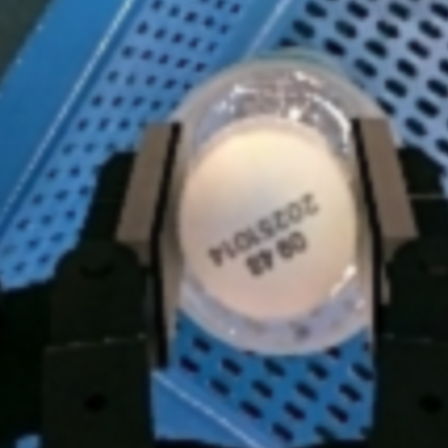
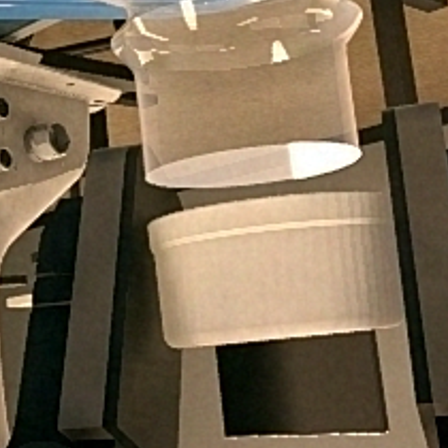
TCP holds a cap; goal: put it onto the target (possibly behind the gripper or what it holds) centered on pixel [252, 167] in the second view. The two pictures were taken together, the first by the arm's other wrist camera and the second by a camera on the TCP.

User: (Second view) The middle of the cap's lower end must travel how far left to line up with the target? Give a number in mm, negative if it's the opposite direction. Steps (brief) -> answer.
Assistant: Leading end at (271, 213), target at (252, 167)
Gap along the axis ≈ 4.6 mm
Pushed straight on, it lands at (267, 176)
Its miss has a component of 13.7 px right
Scale that way ≈ 8.38 px/mm
Offset = 13.7 / 8.38 = 1.6 mm
Final answer: 1.6

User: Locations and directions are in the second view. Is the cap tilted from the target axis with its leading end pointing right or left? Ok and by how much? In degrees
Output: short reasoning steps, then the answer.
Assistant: Leading end at (271, 213)
10 mm back along its center line: (281, 295)
If it were straight, that would be at (281, 295)
The difference has a component of 0.8 px left
At about 8.32 px/mm, that's 0.8 / 8.32 = 0.1 mm
Its rear end leans asin(0.1 / 10) = 1° that way, so its leading end points right
Final answer: 1 degree right

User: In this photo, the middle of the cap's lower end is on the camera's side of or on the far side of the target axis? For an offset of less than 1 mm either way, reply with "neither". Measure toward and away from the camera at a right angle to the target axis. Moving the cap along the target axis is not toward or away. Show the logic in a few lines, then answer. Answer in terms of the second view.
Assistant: The second view: leading end at (271, 213), target at (252, 167)
The first view: leading end at (268, 205), target at (272, 248)
Let g be the gap along the axis, d the offset away from the second view's camera, and s the offset to the right in the second view
s ≈ 1.6 mm
In the second view it looks 5.8 mm out along the axis: 0.99 g + 0.17 d = 5.8
In the first view it looks -6.6 mm out along the axis: 0.21 g - 0.98 d - 0.01 s = -6.6
Solving: g = 4.5 mm, d = 7.7 mm
Final answer: far side

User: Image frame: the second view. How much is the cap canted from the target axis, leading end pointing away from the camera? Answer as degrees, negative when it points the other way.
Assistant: 0

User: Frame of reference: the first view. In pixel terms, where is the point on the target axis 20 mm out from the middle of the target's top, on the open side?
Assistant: (269, 277)

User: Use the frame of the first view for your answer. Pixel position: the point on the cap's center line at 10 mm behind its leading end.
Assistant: (267, 217)

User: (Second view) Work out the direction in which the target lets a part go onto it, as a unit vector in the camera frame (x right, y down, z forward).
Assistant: [-0.11, -0.98, 0.19]

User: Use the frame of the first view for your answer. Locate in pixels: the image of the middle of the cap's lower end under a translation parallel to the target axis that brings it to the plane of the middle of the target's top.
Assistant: (269, 201)
